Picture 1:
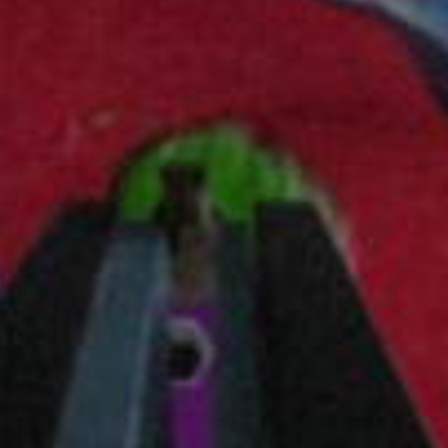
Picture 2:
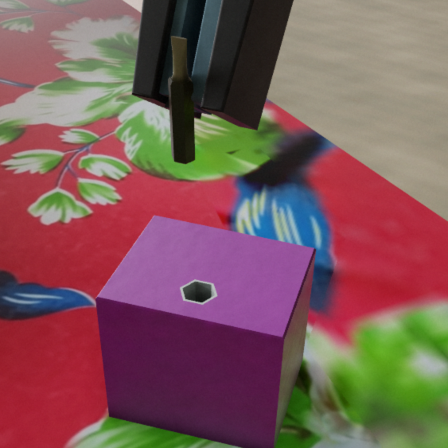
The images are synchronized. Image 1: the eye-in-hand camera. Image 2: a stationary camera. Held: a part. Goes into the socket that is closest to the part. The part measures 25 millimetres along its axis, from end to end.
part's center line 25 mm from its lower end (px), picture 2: (178, 37)
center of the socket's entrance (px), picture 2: (198, 291)
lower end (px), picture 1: (193, 283)
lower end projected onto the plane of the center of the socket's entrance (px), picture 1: (199, 343)
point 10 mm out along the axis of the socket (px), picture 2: (198, 256)
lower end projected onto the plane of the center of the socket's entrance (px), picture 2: (185, 291)
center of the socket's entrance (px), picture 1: (175, 352)

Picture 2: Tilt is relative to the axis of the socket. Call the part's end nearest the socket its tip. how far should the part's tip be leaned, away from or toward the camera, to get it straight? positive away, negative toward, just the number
-4°

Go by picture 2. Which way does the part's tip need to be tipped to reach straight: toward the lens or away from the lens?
Toward the lens, by 4°.
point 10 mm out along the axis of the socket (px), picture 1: (171, 339)
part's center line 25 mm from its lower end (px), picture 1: (182, 165)
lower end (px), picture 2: (183, 159)

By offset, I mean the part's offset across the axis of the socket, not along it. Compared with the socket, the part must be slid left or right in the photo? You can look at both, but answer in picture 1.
Left
